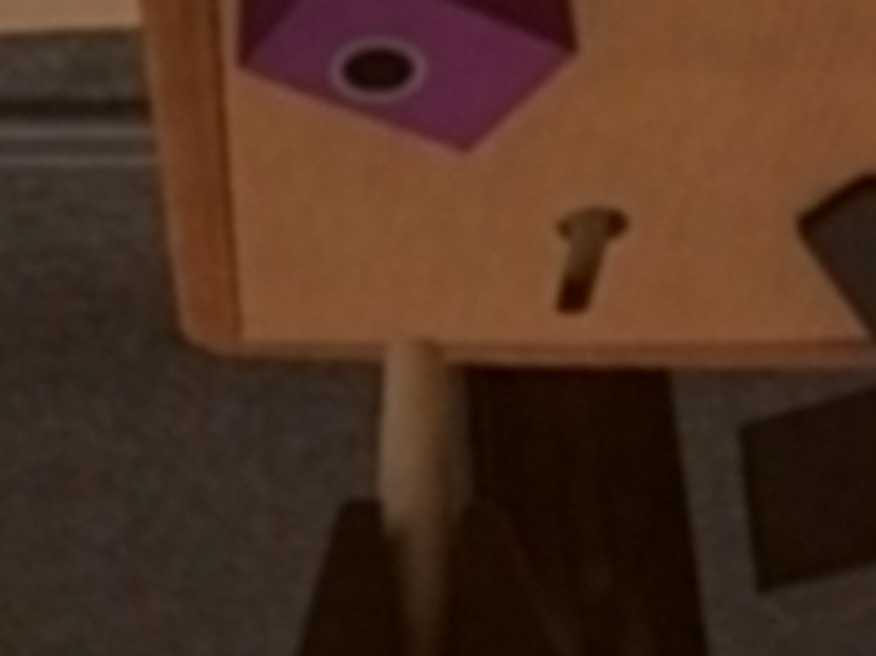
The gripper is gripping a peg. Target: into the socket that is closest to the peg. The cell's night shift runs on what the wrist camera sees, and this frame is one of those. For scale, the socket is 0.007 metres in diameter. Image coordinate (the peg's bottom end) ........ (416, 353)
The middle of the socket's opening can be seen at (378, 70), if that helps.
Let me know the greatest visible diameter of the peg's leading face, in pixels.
59
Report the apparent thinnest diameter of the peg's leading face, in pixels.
33
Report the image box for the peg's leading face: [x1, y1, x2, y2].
[386, 337, 445, 369]
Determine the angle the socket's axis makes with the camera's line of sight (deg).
50
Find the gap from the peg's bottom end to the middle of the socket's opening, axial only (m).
0.0268
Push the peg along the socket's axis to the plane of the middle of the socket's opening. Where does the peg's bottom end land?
(402, 109)
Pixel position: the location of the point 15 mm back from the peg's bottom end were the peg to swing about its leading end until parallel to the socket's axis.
(424, 512)
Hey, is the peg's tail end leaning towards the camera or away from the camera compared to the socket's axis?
Towards
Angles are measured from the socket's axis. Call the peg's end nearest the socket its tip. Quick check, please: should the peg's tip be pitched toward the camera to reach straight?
Yes
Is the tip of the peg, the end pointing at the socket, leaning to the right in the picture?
Yes
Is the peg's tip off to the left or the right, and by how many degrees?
The right, 3°
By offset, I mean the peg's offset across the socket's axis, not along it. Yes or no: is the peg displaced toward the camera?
No
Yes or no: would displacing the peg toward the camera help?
Yes
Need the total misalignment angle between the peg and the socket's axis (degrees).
5
